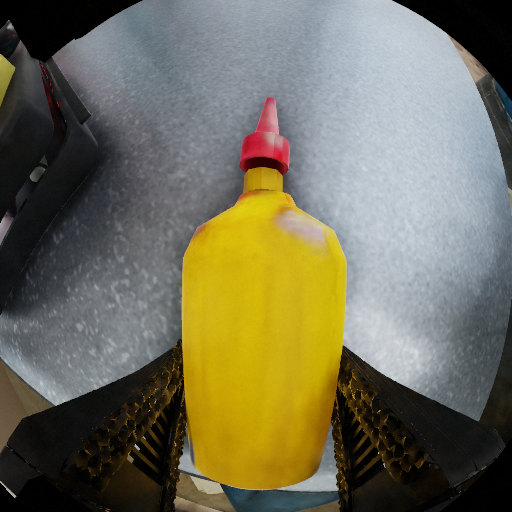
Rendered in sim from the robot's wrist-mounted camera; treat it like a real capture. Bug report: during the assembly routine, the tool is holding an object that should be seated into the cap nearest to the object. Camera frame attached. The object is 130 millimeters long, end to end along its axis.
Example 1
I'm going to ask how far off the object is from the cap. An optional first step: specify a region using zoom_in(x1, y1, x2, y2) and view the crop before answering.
zoom_in(180, 90, 370, 280)
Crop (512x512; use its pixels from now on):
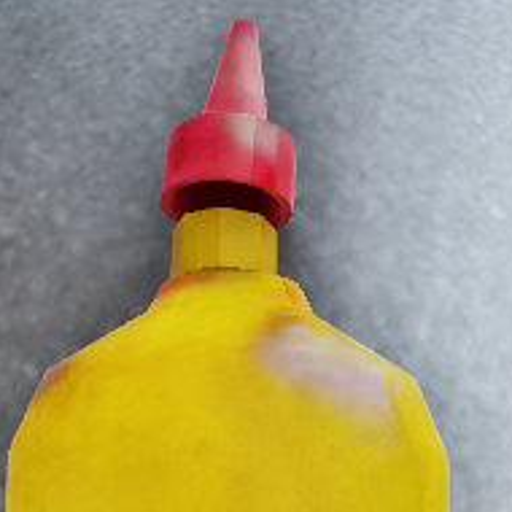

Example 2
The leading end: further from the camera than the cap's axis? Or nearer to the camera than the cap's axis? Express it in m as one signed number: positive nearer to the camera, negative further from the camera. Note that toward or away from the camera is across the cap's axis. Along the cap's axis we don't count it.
-0.0021

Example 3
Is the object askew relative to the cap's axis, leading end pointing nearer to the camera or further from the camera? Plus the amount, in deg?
further, 1°

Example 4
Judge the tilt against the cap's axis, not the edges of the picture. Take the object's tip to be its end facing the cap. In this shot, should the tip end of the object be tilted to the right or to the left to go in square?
It should be tilted to the right.

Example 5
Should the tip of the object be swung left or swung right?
It should be swung right.

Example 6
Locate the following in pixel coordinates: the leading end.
(224, 230)

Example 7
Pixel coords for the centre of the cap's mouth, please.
(226, 208)

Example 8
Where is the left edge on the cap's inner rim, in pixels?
(169, 201)

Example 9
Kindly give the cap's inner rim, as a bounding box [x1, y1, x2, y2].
[169, 179, 281, 232]

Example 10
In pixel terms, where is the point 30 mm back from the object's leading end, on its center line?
(217, 429)

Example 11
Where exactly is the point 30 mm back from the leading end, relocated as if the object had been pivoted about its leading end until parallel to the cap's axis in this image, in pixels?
(201, 428)

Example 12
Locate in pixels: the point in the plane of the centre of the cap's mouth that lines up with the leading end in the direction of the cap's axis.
(226, 214)

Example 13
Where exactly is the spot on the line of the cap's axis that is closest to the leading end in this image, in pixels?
(224, 224)

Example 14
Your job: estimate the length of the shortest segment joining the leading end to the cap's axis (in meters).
0.0022 m
